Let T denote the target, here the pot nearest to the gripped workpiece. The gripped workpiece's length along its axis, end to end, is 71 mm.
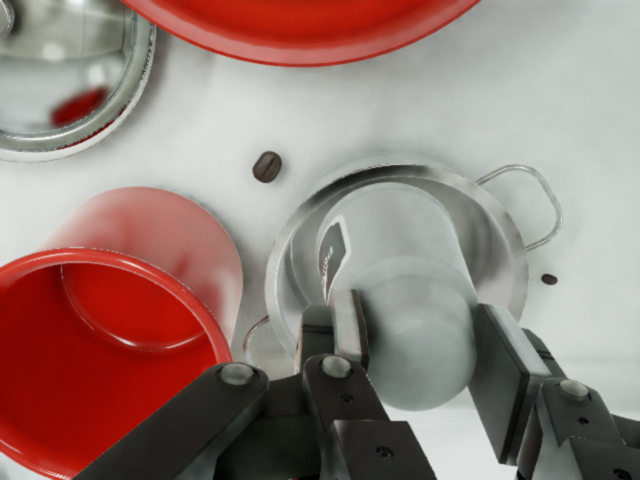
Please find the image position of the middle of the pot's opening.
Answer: (396, 291)

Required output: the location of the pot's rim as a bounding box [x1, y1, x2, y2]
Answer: [276, 175, 517, 392]

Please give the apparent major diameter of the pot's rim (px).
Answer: 243

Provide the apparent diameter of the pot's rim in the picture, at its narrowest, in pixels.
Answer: 215

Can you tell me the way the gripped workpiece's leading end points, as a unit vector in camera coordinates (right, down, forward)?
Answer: [-0.02, -0.38, 0.92]

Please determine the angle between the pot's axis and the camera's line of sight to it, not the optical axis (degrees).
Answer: 28

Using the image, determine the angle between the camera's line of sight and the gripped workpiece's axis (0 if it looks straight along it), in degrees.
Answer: 24

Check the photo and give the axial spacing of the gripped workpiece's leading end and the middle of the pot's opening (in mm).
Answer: 20

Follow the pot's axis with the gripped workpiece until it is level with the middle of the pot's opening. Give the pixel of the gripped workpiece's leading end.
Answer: (380, 227)

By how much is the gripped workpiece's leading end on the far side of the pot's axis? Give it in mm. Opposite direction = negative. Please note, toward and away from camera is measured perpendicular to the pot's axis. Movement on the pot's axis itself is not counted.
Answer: -26

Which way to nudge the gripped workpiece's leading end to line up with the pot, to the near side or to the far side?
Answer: Far side

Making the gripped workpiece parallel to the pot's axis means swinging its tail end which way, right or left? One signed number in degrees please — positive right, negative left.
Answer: 0

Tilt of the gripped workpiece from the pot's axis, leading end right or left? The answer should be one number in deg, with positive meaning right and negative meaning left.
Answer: 0

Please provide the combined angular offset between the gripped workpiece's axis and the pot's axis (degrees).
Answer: 1
